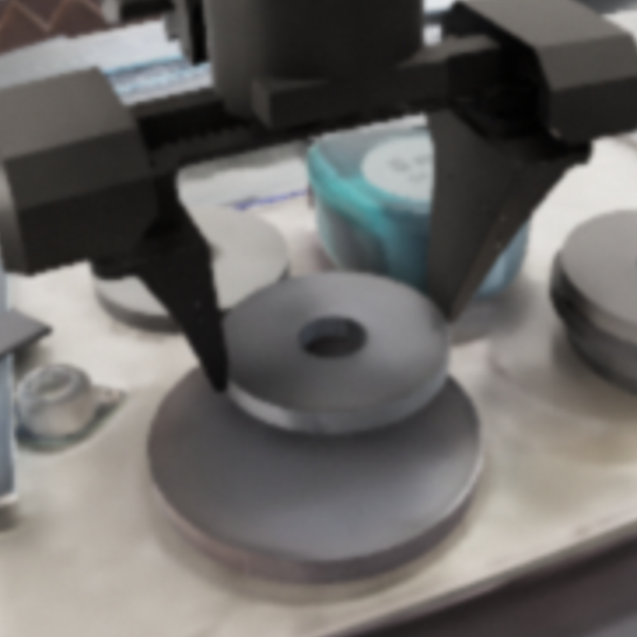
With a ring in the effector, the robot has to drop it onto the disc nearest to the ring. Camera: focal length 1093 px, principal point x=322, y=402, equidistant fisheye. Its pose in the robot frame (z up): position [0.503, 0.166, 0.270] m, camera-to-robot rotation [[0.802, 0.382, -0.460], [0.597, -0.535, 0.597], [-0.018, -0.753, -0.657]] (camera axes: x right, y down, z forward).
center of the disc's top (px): x=315, y=432
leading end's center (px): x=333, y=355
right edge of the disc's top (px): x=483, y=428
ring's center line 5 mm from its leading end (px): x=332, y=343
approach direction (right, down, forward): [0.02, 0.75, 0.66]
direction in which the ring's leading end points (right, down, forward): [0.03, 0.76, 0.65]
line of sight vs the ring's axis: 52°
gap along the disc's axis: 1.7 mm
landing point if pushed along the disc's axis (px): x=333, y=359
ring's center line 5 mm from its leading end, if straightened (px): x=333, y=343
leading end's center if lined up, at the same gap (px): x=314, y=428

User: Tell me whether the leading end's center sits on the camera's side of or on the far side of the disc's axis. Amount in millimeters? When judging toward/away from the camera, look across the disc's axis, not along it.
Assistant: far side, 33.9 mm

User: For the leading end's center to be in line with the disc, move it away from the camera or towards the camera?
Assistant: towards

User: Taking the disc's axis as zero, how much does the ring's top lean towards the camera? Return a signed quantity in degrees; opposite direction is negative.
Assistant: -1

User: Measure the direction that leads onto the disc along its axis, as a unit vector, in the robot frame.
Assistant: [0.00, 0.00, -1.00]

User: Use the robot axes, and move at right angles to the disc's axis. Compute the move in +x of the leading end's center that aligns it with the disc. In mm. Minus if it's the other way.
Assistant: +15.7

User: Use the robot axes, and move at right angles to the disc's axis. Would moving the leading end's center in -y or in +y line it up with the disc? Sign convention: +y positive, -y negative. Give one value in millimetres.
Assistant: -30.6

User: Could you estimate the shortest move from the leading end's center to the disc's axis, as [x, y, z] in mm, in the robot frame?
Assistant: [15.7, -30.6, 0.0]

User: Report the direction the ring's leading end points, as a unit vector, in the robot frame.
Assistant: [0.02, 0.00, -1.00]
